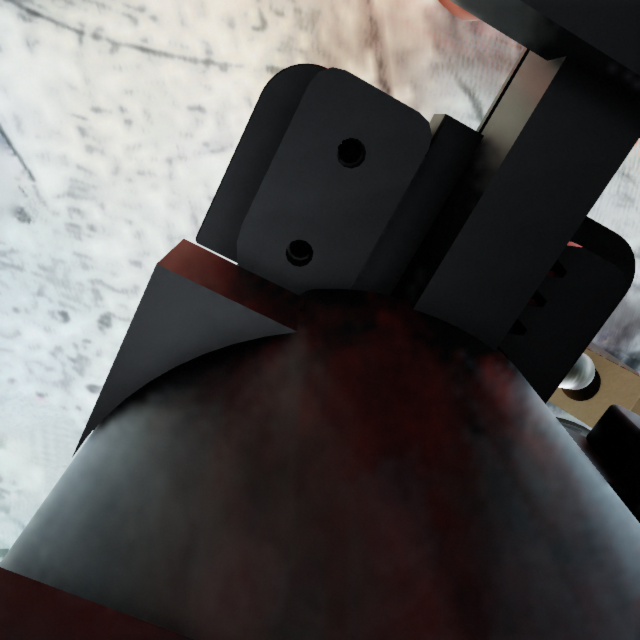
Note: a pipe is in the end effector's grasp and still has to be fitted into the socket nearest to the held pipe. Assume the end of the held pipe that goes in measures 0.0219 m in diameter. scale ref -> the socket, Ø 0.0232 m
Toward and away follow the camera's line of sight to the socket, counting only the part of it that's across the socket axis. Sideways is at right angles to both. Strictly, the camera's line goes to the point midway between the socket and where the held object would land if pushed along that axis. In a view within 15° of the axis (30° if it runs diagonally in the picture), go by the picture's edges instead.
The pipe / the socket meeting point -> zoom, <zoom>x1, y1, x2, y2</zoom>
<zoom>520, 320, 640, 440</zoom>
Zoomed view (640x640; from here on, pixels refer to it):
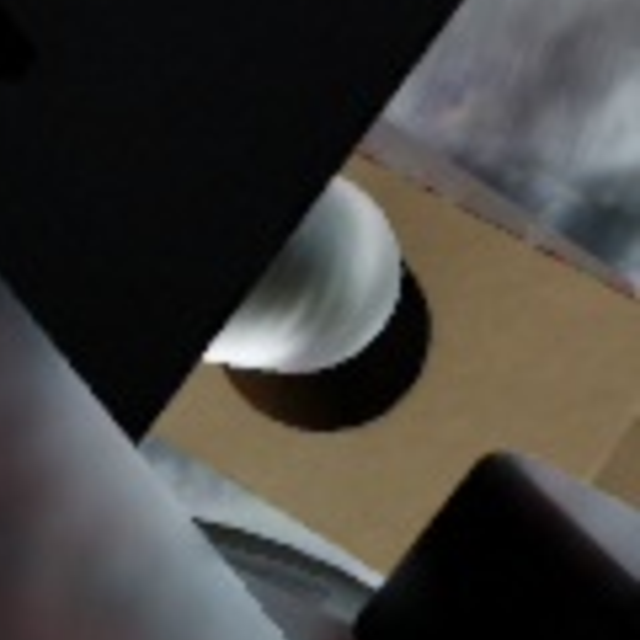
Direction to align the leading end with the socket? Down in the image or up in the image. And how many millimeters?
4.4 mm down
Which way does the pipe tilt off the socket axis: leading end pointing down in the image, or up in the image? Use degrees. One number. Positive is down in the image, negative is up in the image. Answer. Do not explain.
-4
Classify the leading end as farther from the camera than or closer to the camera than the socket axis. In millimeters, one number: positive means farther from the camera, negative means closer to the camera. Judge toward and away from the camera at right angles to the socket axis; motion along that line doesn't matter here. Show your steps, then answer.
Leading end at (291, 268), socket at (319, 328)
Gap along the axis ≈ 21.9 mm
Pushed straight in, it lands at (362, 304)
Its miss has a component of 25.9 px closer to the camera
Scale that way ≈ 9.33 px/mm
Offset = 25.9 / 9.33 = 2.8 mm
Final answer: -2.8
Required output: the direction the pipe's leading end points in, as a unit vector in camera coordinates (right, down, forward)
[0.64, 0.14, 0.76]
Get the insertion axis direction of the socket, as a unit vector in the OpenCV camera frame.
[0.67, 0.24, 0.70]
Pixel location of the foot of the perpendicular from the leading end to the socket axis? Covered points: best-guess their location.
(247, 293)
